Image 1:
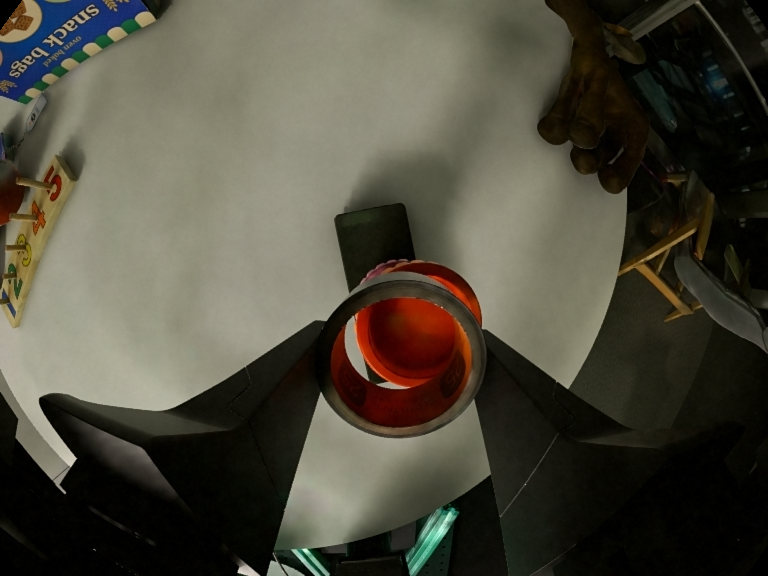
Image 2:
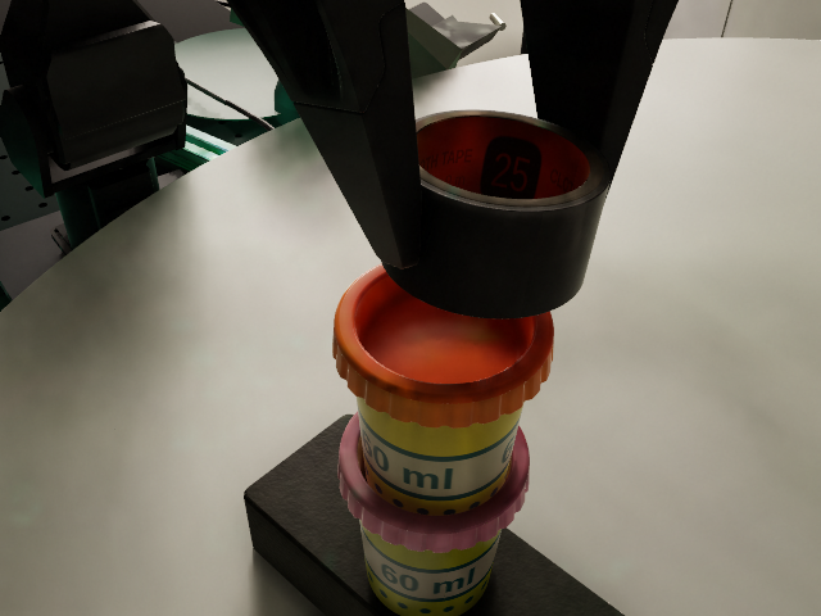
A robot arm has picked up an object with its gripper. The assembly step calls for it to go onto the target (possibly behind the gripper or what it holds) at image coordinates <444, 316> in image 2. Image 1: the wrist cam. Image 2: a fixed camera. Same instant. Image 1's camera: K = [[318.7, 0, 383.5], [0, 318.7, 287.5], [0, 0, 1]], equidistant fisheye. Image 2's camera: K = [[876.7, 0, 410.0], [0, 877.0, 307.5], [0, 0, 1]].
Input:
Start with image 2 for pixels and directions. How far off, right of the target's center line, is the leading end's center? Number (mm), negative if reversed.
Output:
7
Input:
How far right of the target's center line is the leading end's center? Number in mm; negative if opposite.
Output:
7
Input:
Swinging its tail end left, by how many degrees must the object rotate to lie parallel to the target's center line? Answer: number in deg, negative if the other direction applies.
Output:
4
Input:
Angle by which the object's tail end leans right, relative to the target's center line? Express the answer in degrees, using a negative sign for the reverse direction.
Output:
4
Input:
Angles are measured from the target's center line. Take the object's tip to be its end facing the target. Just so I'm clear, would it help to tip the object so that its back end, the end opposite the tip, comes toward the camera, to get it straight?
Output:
Yes
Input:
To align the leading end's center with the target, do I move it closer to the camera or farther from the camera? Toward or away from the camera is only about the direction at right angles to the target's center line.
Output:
closer
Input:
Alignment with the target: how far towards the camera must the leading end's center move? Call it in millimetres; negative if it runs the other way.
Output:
7
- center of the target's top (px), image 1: [422, 328]
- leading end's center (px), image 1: [400, 339]
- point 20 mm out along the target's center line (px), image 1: [436, 342]
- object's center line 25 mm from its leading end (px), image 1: [402, 367]
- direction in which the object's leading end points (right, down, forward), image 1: [0.02, -0.14, 0.99]
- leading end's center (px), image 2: [481, 258]
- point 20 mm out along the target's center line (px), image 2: [448, 246]
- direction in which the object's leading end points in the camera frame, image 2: [-0.10, 0.81, 0.58]
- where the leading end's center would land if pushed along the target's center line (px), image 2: [477, 297]
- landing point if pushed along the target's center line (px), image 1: [395, 331]
